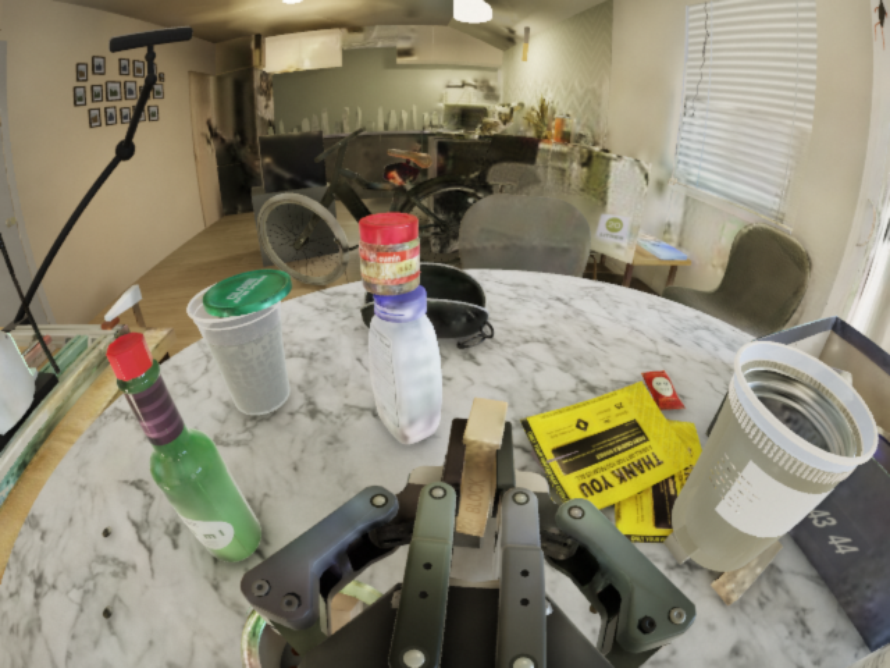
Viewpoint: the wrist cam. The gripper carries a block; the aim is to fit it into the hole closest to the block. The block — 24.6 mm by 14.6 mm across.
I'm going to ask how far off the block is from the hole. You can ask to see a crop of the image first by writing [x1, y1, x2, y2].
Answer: [350, 390, 570, 610]
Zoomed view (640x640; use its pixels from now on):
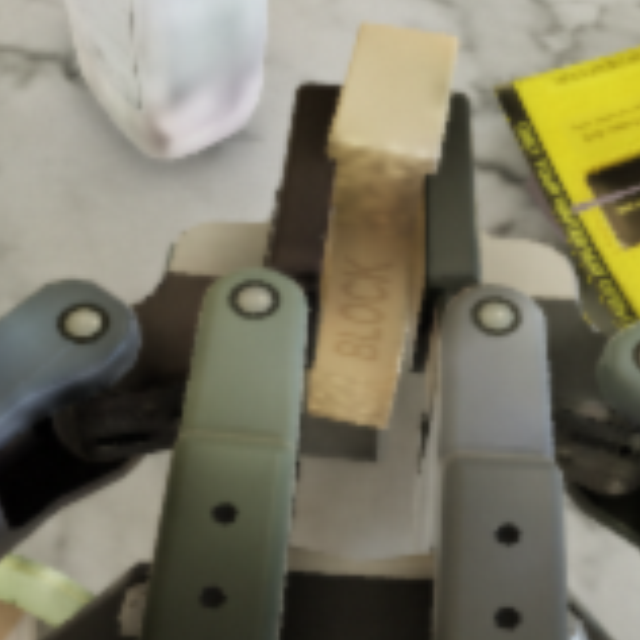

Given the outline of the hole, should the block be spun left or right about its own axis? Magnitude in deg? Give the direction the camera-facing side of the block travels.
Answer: Right, 7 deg

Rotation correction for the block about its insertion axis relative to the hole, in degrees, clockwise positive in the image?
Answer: -7

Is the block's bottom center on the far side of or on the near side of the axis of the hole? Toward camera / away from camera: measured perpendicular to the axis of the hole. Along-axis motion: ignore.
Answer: Near side

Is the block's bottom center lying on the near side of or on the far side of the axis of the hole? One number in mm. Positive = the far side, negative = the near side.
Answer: -4

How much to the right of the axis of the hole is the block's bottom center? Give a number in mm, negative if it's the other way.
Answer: 3

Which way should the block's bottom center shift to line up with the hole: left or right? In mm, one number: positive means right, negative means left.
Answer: -3

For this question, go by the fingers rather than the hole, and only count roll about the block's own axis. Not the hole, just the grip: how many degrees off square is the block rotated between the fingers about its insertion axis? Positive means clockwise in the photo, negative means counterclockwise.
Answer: 8°

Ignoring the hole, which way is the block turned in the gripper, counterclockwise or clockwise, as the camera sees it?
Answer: It's turned clockwise in the gripper.

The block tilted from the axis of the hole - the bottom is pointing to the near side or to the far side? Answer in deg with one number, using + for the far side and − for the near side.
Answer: 1

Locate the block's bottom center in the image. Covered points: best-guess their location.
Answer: (359, 367)

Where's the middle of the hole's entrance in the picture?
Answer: (339, 392)

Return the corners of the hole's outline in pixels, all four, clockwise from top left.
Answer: (296, 327), (394, 335), (386, 462), (279, 453)

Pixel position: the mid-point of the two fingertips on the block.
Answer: (378, 135)

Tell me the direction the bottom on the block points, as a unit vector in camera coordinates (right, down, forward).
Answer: [-0.02, 0.84, 0.54]

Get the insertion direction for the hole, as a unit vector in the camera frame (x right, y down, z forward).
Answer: [-0.02, 0.85, 0.52]

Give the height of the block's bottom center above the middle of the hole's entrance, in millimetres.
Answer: 17 mm

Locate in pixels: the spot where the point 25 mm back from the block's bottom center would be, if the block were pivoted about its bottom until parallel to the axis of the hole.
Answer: (370, 291)

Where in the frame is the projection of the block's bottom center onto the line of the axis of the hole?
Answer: (345, 347)

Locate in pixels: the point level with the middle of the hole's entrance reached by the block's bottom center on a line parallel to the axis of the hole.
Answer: (352, 412)

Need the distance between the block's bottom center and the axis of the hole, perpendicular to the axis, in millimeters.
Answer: 5 mm
